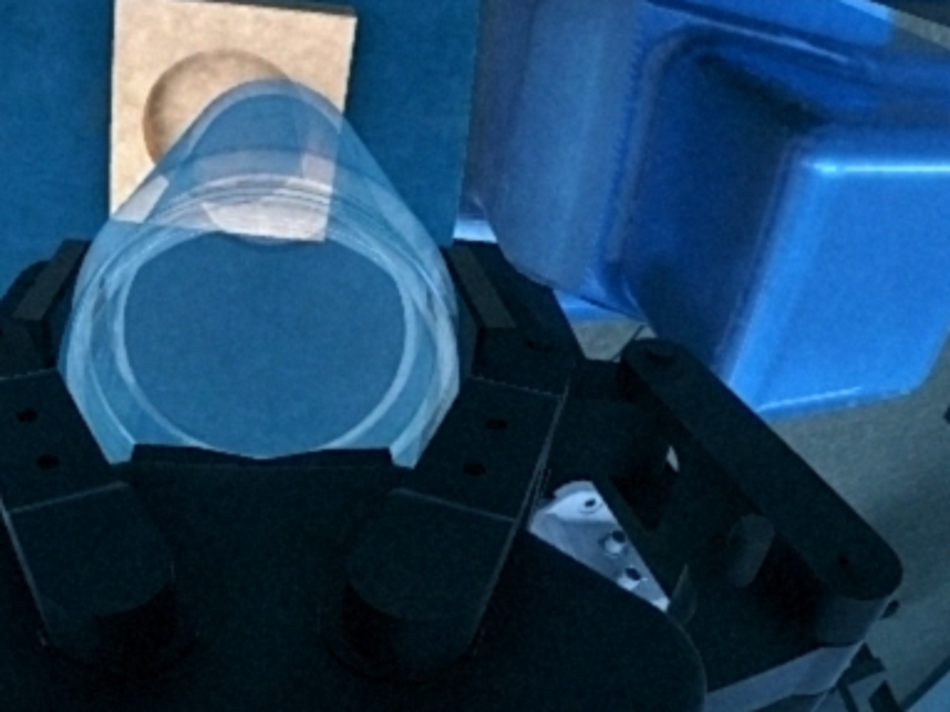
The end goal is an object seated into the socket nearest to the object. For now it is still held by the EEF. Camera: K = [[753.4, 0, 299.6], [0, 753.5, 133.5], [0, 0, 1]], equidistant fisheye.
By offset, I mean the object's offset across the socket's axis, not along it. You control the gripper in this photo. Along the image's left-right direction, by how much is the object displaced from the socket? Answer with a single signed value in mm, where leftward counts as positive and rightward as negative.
-20 mm

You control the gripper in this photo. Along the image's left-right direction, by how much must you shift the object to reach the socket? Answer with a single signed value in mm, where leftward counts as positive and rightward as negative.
+20 mm

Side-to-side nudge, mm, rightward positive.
-20 mm

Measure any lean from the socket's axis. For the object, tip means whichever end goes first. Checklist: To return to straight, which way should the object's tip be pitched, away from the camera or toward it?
The tip should be pitched 14° toward the camera.

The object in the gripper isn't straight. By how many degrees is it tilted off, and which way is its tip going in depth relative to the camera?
14°, tip away from the camera

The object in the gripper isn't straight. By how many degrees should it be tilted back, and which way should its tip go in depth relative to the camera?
14°, tip toward the camera

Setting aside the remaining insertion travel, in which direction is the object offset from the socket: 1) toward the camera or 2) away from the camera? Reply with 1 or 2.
2

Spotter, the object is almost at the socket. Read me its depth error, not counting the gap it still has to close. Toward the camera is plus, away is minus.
-3 mm

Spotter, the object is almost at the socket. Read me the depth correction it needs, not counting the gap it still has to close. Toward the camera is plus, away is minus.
+3 mm
